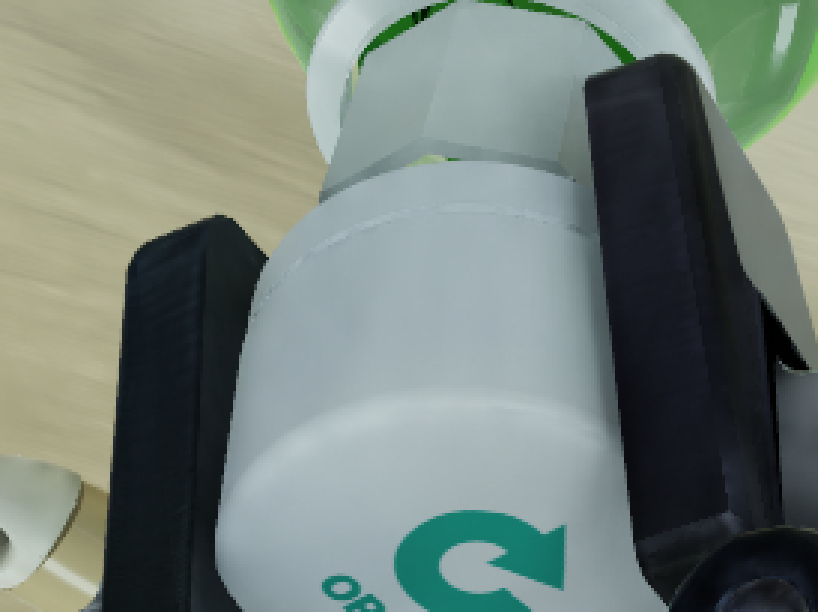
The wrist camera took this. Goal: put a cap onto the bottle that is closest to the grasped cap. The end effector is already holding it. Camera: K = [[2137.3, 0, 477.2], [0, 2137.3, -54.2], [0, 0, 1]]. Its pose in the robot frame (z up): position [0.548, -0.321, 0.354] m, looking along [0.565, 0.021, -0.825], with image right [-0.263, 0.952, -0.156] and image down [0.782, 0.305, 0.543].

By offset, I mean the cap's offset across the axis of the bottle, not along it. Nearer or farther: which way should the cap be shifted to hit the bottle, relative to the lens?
Farther
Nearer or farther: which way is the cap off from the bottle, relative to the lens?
Nearer
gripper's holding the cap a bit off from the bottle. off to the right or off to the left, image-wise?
to the right
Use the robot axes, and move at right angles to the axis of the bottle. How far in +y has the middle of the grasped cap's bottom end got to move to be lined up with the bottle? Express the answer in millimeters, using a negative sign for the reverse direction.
0
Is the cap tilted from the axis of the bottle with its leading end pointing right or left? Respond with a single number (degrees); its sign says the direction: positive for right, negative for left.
-7
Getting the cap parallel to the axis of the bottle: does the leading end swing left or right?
right
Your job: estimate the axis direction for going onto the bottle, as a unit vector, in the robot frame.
[0.00, 0.00, -1.00]
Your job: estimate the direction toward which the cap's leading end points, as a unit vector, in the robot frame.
[0.03, -0.12, -0.99]
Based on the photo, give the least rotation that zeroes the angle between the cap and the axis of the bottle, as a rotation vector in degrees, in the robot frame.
[7, 2, 0]
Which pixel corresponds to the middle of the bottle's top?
(474, 273)
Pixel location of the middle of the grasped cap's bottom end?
(472, 330)
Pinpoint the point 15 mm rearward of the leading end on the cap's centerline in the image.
(464, 502)
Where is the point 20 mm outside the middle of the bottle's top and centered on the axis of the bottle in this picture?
(424, 483)
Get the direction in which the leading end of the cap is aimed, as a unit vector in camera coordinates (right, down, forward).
[0.03, -0.55, 0.83]
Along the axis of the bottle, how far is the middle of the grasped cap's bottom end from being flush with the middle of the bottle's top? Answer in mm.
9 mm
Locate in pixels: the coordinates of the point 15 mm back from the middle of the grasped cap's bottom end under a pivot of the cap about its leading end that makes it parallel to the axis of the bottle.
(433, 499)
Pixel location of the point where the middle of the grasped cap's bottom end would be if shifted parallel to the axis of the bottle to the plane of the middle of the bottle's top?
(492, 241)
